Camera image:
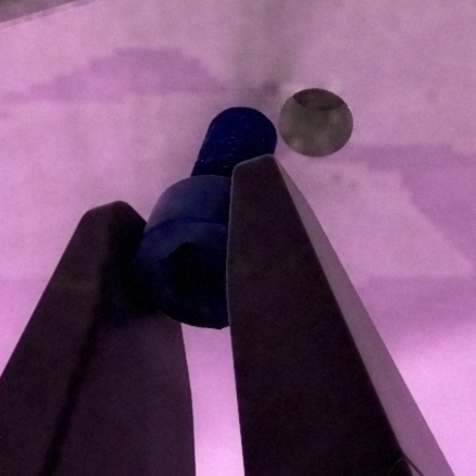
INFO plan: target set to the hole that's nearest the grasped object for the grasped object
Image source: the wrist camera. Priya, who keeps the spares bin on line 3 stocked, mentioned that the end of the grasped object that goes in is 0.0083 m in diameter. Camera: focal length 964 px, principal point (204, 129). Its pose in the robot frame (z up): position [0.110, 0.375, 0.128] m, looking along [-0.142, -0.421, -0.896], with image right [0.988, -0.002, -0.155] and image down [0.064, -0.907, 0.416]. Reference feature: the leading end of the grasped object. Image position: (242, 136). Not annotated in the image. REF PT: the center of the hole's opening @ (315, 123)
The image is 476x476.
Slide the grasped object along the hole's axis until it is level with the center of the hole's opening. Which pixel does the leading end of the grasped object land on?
(248, 117)
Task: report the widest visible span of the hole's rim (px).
74 px
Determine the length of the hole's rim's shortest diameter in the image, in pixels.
66 px
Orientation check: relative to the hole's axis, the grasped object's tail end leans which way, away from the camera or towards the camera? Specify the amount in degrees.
away, 2°
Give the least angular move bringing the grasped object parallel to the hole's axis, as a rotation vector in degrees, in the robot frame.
[-2, 2, 0]
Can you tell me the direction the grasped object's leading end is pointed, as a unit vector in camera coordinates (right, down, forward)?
[0.19, -0.45, 0.87]
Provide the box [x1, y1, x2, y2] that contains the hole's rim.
[279, 89, 351, 156]
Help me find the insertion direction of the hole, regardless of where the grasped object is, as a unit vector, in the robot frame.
[0.00, 0.00, -1.00]
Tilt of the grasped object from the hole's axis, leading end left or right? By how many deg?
right, 1°
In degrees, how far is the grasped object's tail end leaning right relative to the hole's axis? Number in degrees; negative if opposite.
-1
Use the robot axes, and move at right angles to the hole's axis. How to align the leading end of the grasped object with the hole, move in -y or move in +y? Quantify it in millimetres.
-y, 0.2 mm
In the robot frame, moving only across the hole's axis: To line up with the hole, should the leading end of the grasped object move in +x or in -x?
+x
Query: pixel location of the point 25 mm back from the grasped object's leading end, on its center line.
(203, 254)
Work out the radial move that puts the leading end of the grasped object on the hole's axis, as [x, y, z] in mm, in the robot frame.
[8.3, -0.2, 0.0]
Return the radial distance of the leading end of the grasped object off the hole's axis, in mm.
8.3 mm
